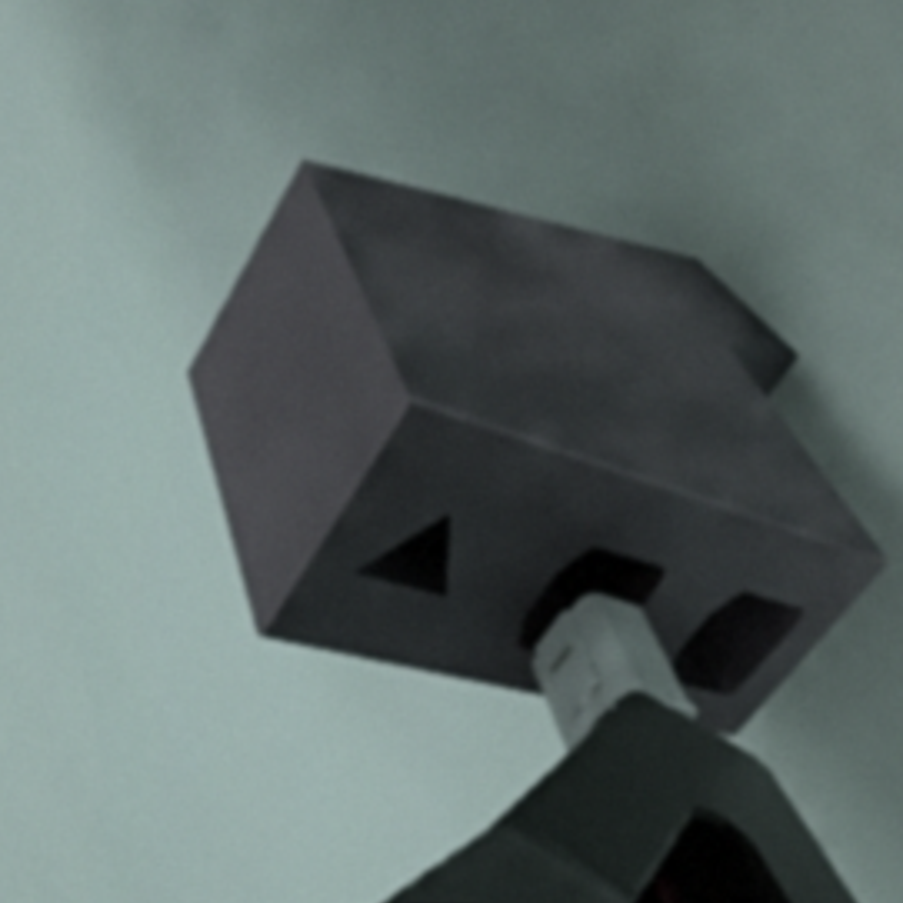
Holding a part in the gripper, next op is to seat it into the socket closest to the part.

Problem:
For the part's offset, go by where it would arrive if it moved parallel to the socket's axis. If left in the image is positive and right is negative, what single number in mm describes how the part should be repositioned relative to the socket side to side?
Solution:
-2 mm

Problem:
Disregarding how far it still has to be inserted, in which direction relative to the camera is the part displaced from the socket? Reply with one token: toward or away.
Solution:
away

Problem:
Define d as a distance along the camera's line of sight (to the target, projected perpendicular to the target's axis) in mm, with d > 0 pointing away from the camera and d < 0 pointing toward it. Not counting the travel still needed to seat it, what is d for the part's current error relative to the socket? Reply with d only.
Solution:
1

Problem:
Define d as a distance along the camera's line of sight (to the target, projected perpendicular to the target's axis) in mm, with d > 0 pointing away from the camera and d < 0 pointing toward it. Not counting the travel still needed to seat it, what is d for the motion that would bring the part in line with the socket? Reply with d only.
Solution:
-1
